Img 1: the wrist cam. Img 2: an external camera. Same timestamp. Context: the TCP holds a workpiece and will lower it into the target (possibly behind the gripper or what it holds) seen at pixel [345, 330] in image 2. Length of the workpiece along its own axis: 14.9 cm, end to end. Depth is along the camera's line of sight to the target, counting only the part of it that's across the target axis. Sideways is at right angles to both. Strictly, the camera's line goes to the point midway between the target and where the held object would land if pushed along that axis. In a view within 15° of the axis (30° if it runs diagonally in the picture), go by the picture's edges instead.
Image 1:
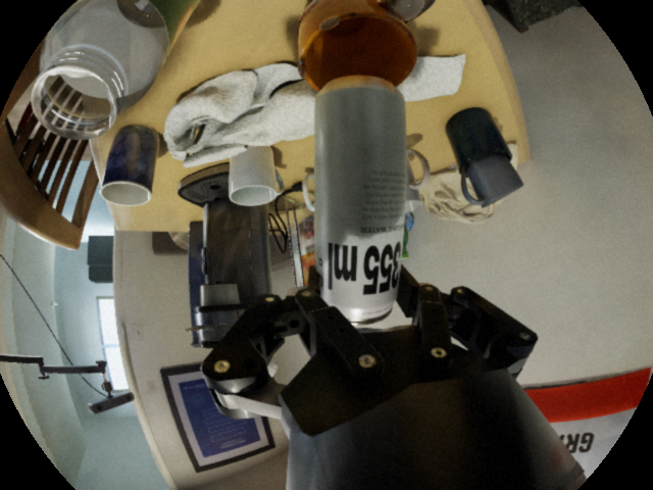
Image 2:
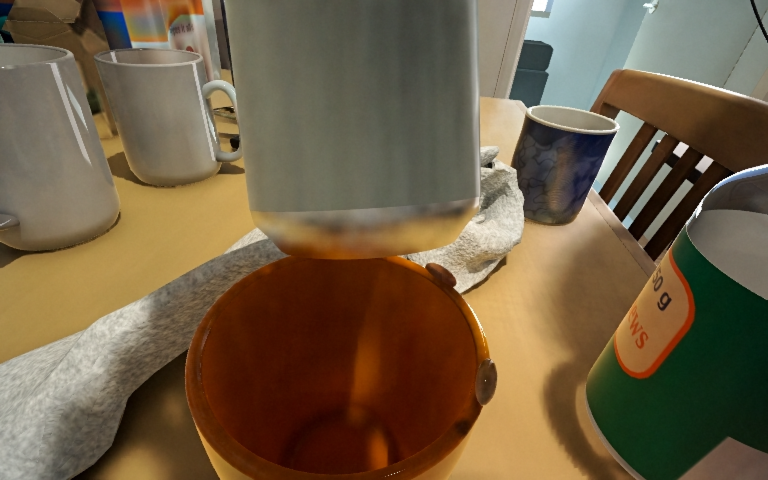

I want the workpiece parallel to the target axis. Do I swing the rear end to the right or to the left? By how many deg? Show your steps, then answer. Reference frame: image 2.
Leading end at [369, 242]
50 mm back along its center line: [356, 41]
If it were straight, that would be at [383, 27]
The difference has a component of 26.5 px to the left
At about 4.63 px/mm, that's 26.5 / 4.63 = 5.7 mm
Its rear end leans asin(5.7 / 50) = 7° that way, so its leading end points to the right
=> 7 degrees right

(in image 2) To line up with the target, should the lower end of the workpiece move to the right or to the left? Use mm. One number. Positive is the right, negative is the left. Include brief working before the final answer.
Leading end at [369, 242], target at [345, 330]
Gap along the axis ≈ 28.7 mm
Pushed straight in, it lands at [364, 317]
Its miss has a component of 17.8 px to the right
Scale that way ≈ 3.28 px/mm
Offset = 17.8 / 3.28 = 5.4 mm
=> -5.4

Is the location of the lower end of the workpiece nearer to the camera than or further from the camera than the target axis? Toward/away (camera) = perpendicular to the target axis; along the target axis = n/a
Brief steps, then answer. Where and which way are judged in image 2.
Image 2: leading end at [369, 242], target at [345, 330]
Image 1: leading end at [359, 88], target at [361, 62]
Let g be the gap along the axis, d the offset away from image 2's camera, and s the offset to the right in image 2
s ≈ 5.4 mm
In image 2 it looks 22.8 mm out along the axis: 0.66 g + 0.75 d - 0.03 s = 22.8
In image 1 it looks -7.4 mm across the axis (right is positive): -0.82 d - 0.57 s = -7.4
Solving: g = 28.8 mm, d = 5.3 mm
=> further

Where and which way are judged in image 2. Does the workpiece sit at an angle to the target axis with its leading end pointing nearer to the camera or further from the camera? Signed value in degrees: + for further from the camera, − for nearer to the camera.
-26
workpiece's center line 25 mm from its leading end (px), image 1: [360, 123]
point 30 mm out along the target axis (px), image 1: [371, 88]
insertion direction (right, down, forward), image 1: [-0.15, -0.97, 0.18]
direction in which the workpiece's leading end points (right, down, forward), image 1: [0.00, -0.97, -0.25]
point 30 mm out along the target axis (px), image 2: [347, 249]
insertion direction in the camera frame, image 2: [-0.08, 0.82, 0.57]
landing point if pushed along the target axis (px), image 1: [350, 63]
